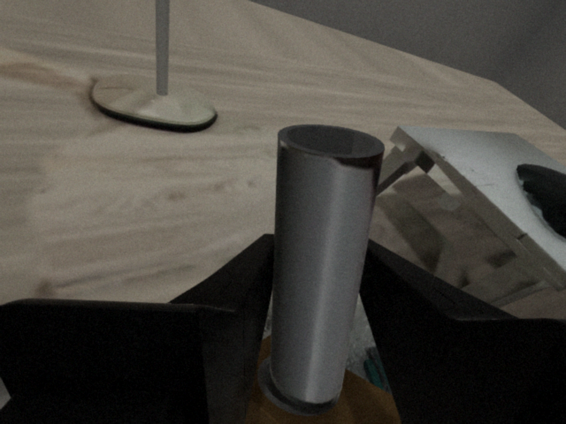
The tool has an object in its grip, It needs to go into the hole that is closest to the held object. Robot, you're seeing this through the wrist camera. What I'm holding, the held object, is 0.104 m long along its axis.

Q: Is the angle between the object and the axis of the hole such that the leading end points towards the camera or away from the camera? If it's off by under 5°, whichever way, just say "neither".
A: away
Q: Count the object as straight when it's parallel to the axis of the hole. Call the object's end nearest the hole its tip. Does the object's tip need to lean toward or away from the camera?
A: It needs to lean toward the camera.
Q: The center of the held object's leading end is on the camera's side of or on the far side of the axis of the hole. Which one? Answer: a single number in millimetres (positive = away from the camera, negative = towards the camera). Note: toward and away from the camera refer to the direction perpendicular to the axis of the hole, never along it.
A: -5
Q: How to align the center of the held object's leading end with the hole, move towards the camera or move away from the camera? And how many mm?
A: 5 mm away
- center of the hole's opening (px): (297, 379)
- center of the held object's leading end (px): (304, 374)
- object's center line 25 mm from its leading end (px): (309, 331)
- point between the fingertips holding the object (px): (308, 248)
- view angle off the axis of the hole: 49°
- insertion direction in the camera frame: [-0.05, 0.98, 0.20]
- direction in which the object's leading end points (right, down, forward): [-0.04, 0.92, 0.39]
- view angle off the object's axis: 38°
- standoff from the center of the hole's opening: 8 mm
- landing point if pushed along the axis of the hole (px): (303, 389)
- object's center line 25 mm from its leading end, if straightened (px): (308, 322)
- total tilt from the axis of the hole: 12°
